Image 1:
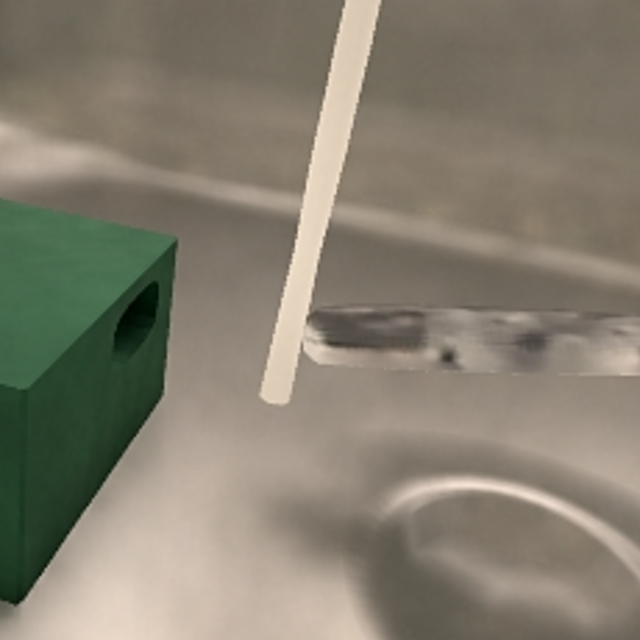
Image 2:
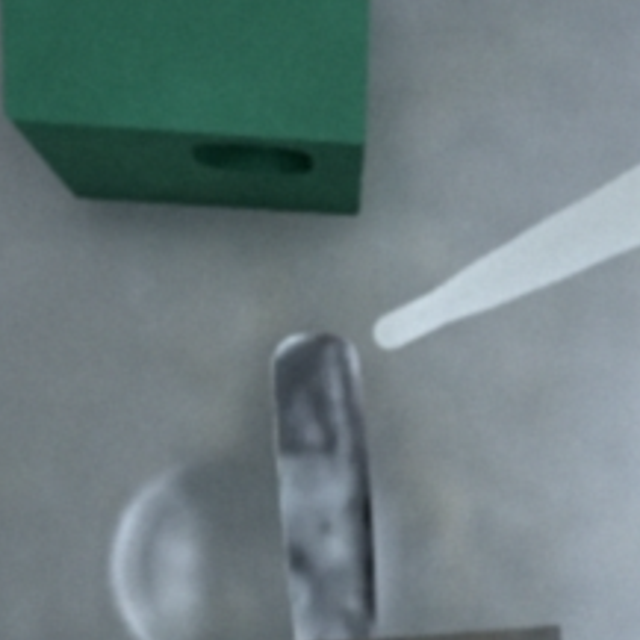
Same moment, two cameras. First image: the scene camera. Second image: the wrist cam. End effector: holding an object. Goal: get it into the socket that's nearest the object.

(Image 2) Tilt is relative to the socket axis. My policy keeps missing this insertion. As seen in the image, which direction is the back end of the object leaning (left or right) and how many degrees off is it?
Right, 5.0 degrees
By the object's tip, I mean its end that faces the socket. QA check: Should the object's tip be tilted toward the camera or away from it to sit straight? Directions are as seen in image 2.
The tip should be tilted 9.7° toward the camera.
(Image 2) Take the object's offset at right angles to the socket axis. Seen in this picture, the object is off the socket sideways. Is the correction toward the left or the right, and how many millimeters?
Toward the left, 11.1 mm
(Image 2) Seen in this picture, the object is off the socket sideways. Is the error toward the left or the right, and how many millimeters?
Toward the right, 11.1 mm
